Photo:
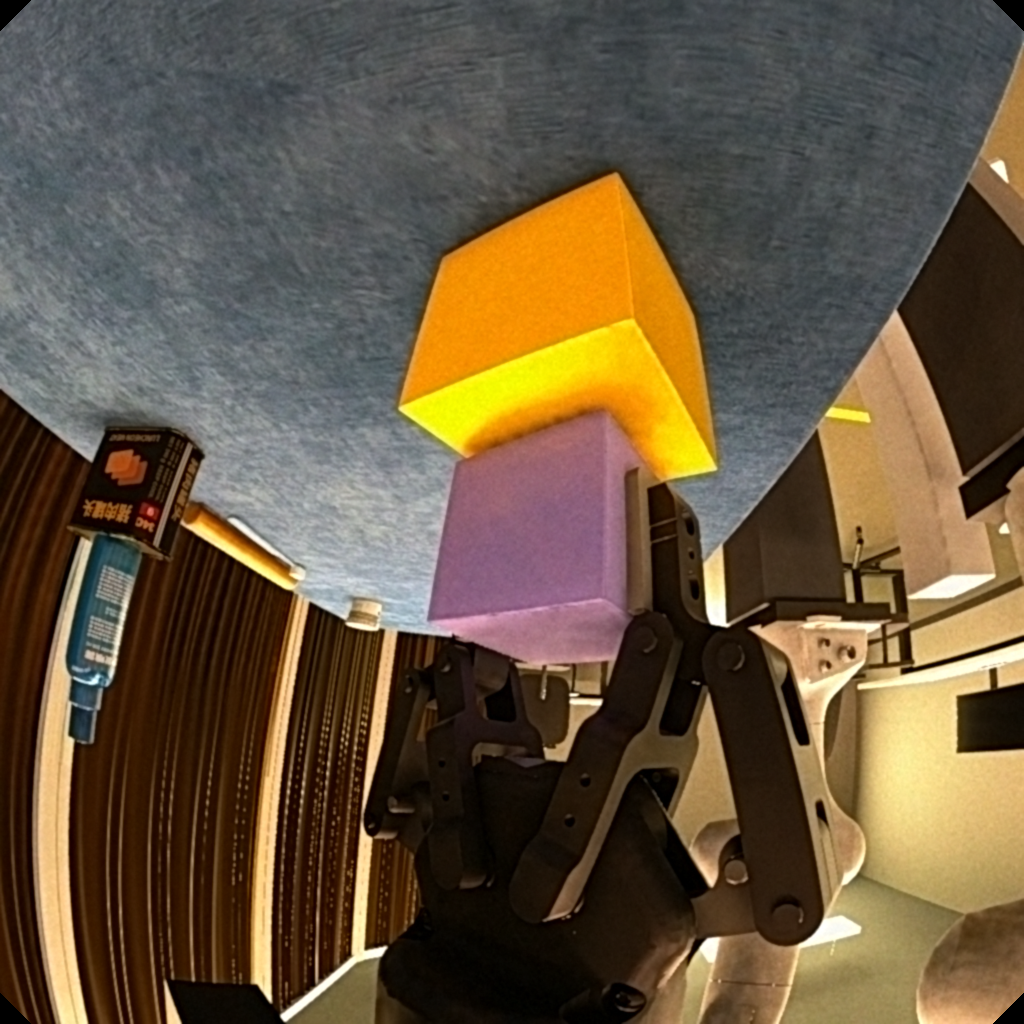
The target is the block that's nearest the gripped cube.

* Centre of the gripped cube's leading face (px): [569, 480]
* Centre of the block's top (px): [569, 438]
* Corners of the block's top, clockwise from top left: [396, 409], [635, 318], [718, 470], [532, 506]
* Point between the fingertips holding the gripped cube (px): [567, 525]
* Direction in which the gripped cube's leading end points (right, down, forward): [0.10, -0.87, 0.49]
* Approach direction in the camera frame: [0.09, -0.91, 0.40]
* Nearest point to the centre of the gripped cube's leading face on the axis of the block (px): [568, 456]

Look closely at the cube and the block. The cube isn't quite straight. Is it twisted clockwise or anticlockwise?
anticlockwise

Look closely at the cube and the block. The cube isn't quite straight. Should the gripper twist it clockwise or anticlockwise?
clockwise

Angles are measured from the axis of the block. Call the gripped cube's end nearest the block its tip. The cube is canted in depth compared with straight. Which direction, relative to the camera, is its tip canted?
Away from the camera

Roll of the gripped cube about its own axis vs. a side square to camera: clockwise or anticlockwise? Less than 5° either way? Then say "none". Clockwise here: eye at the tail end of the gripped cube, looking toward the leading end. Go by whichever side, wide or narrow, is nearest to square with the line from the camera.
Anticlockwise

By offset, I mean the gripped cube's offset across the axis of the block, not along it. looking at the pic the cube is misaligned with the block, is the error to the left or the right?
to the right

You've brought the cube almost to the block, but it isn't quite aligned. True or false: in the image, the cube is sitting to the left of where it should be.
False

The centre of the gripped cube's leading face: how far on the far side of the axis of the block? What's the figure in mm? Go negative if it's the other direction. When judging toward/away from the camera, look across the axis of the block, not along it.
15
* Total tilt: 5.8°
